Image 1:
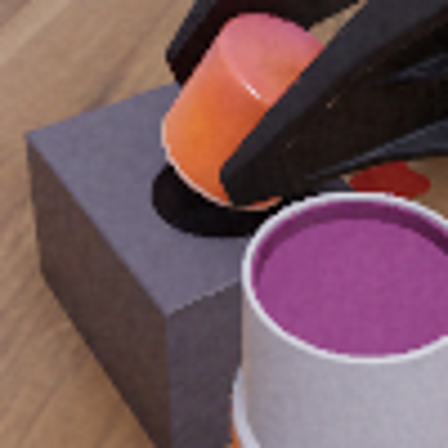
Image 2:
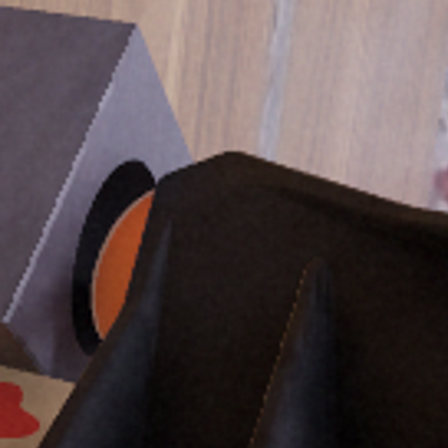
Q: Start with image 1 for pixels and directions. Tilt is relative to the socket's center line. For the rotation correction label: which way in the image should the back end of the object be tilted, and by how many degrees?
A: Left, 27°
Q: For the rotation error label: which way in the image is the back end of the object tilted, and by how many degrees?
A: Right, 27°
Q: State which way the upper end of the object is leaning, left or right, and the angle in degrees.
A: Right, 27 degrees
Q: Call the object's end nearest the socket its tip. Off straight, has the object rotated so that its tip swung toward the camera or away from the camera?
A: Away from the camera
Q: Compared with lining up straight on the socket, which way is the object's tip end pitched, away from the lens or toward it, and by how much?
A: Away from the lens, 10°
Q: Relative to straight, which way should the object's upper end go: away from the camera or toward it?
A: Its upper end should go away from the camera.
